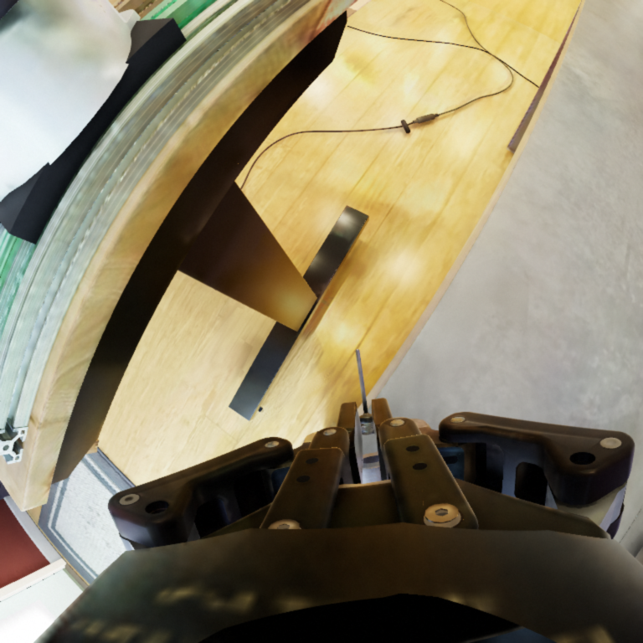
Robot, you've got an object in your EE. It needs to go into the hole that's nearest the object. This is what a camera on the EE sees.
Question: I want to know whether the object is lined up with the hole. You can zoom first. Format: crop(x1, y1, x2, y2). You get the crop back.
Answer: crop(300, 350, 440, 490)
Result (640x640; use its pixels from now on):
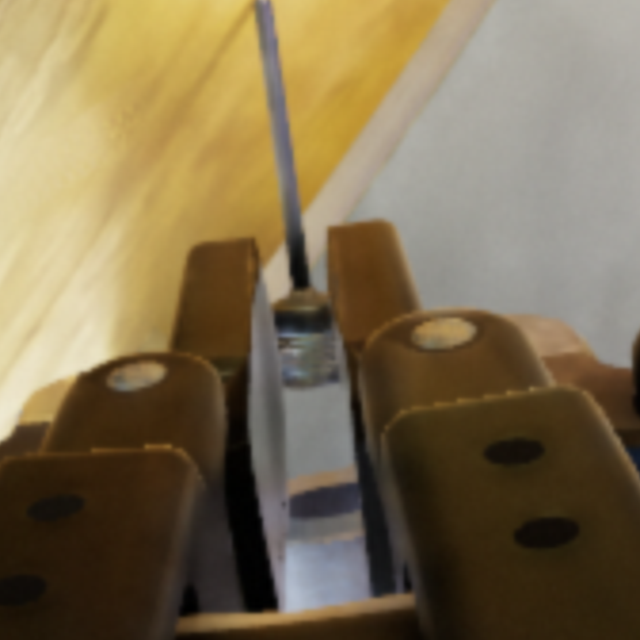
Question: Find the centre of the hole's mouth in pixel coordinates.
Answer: (331, 500)
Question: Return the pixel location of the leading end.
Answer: (313, 380)
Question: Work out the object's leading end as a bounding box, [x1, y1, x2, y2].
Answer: [275, 369, 351, 390]
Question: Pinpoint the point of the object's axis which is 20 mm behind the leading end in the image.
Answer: (287, 182)
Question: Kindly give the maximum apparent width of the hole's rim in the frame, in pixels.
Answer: 115
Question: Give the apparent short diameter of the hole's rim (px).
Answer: 31
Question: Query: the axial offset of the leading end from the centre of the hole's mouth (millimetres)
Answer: 11
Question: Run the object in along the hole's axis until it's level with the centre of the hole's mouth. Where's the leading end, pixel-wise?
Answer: (329, 486)
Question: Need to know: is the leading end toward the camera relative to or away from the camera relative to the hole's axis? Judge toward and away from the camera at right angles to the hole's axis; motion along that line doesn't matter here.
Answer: Away
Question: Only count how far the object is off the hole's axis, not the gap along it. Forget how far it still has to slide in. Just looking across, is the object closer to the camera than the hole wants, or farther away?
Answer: farther away
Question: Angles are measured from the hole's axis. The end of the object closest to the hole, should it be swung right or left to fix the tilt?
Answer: It should be swung right.
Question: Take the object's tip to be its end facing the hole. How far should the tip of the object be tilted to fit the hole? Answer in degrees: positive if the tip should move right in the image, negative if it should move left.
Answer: +2°
